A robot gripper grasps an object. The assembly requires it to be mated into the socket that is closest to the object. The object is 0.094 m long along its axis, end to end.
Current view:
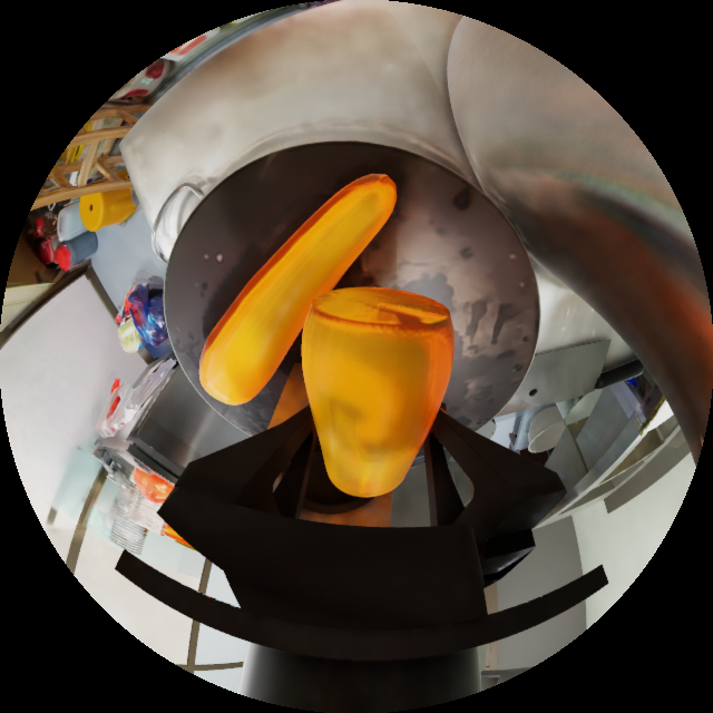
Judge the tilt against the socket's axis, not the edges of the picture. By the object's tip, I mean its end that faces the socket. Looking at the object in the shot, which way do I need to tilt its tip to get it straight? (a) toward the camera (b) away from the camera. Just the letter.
b

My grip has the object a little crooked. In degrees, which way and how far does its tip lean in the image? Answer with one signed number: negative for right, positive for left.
2°

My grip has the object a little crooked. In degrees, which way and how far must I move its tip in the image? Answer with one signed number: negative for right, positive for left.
-2°

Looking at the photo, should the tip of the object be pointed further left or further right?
It should be pointed further right.

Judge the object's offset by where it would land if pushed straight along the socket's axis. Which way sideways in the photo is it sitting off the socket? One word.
right
